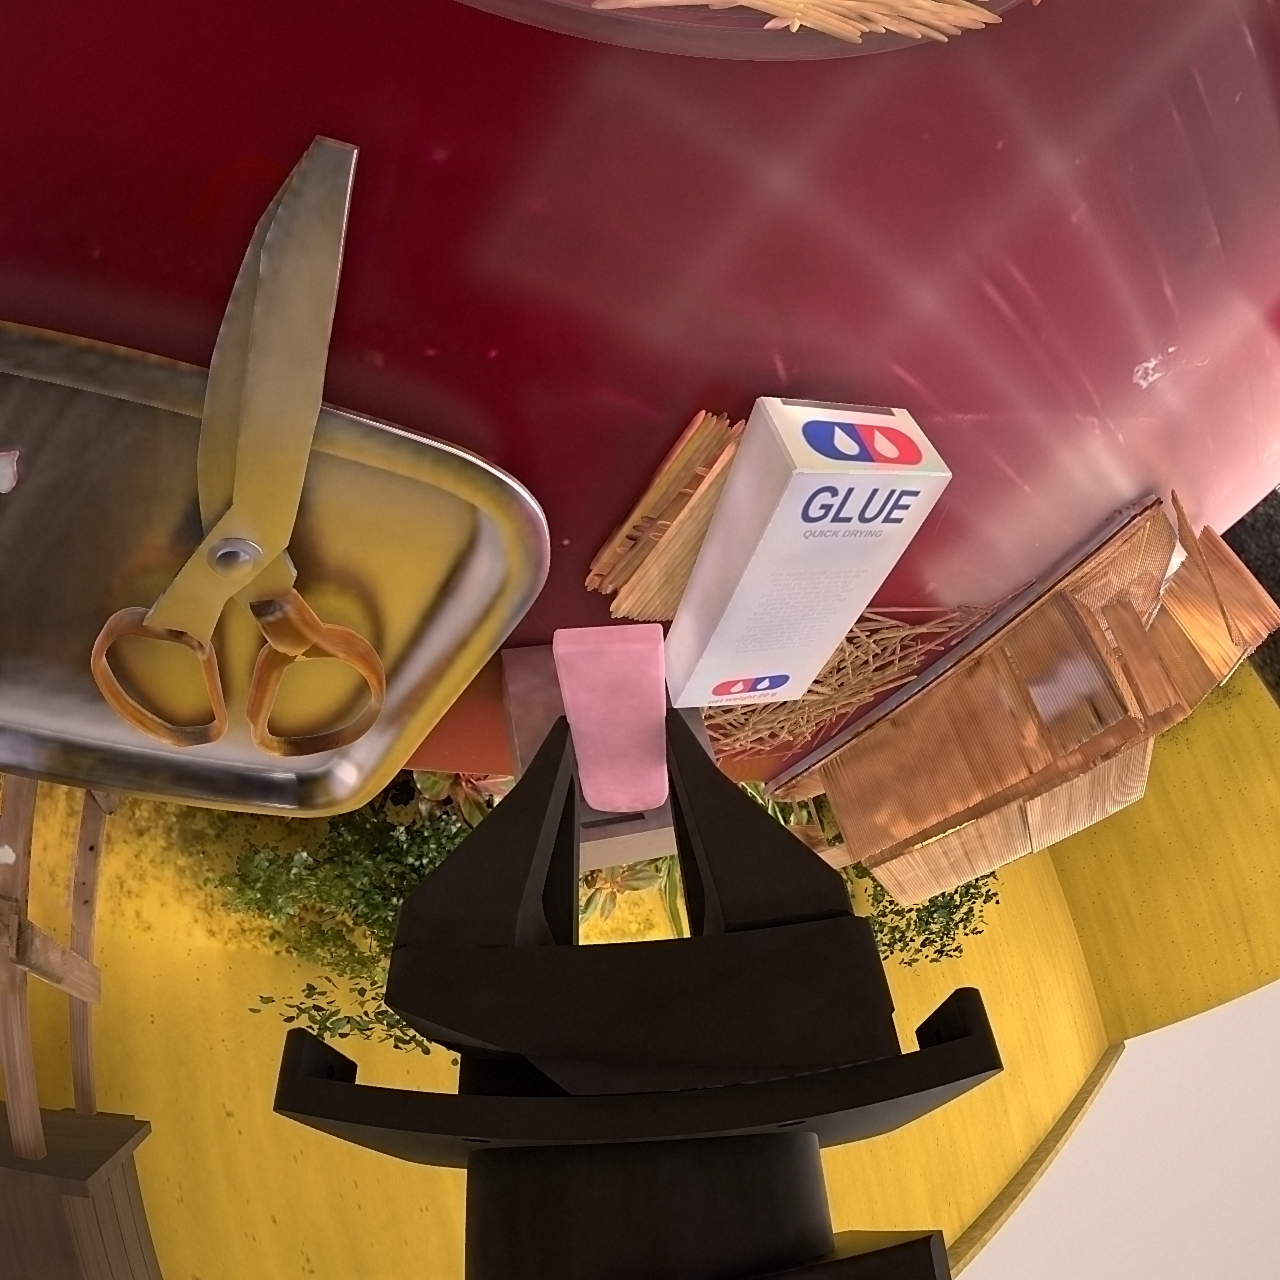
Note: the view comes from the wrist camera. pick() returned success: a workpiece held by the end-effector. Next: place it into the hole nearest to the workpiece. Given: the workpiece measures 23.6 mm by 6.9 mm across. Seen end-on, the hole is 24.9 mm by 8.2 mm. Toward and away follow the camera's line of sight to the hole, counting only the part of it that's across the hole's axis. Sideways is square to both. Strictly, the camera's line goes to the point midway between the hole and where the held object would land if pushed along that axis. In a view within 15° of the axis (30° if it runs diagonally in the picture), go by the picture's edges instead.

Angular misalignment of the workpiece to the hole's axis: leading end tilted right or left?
Right
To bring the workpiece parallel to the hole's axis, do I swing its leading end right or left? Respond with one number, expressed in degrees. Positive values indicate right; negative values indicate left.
-17
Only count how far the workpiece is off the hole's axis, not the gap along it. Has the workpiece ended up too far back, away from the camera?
Yes
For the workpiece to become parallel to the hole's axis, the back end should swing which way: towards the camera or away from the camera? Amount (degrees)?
7 degrees towards
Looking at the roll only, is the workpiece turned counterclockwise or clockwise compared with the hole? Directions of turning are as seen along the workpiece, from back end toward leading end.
Clockwise
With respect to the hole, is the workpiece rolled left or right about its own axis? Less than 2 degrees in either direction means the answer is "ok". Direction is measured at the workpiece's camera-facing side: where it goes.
Left
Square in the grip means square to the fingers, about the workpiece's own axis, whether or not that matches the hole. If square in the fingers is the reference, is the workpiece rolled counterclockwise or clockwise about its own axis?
Clockwise
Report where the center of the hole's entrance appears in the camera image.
(619, 809)
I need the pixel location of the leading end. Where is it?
(627, 803)
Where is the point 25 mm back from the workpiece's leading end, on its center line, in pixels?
(621, 752)
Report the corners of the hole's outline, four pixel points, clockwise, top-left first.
(575, 803), (656, 790), (662, 815), (580, 829)
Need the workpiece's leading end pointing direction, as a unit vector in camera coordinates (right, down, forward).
[0.05, 0.73, 0.68]
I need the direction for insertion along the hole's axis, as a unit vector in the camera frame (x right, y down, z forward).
[-0.17, 0.55, 0.81]
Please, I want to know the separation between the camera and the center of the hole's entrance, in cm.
18.8 cm
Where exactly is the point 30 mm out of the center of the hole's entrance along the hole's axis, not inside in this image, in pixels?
(636, 772)
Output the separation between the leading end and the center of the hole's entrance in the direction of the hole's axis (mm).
4
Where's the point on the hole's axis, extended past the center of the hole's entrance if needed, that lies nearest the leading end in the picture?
(621, 805)
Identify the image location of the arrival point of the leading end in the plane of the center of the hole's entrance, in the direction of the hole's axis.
(625, 808)
